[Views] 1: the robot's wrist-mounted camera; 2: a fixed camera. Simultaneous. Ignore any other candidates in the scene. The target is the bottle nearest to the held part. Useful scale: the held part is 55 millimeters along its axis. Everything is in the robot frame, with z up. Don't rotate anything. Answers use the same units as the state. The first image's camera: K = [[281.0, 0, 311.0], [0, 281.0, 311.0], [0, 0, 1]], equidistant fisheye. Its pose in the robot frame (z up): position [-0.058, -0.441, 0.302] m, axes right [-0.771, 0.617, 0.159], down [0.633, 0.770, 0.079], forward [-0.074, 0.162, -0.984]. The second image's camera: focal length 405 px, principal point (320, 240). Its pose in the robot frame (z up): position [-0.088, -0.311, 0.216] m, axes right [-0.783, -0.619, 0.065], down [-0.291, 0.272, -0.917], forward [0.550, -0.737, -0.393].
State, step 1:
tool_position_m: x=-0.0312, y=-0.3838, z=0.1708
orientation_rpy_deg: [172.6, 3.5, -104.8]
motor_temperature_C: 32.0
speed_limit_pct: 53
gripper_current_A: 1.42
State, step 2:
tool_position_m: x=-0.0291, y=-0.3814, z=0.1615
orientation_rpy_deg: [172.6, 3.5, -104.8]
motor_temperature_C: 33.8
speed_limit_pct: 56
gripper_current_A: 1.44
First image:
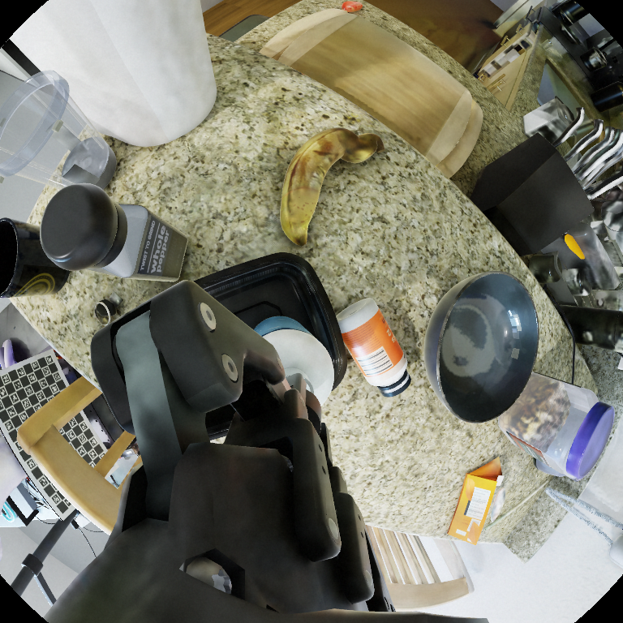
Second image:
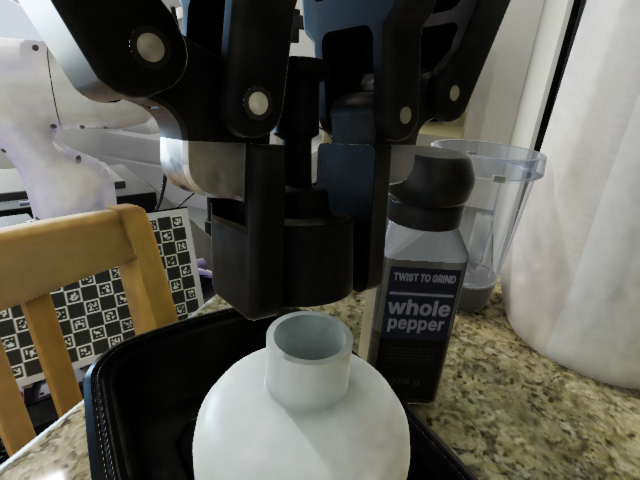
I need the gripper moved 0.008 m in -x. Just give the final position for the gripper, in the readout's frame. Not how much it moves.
x=-0.0371, y=-0.3814, z=0.1615
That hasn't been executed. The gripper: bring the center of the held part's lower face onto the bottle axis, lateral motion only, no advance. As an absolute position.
x=-0.0316, y=-0.3839, z=0.1615
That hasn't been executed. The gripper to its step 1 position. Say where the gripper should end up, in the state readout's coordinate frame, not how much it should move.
x=-0.0312, y=-0.3838, z=0.1708
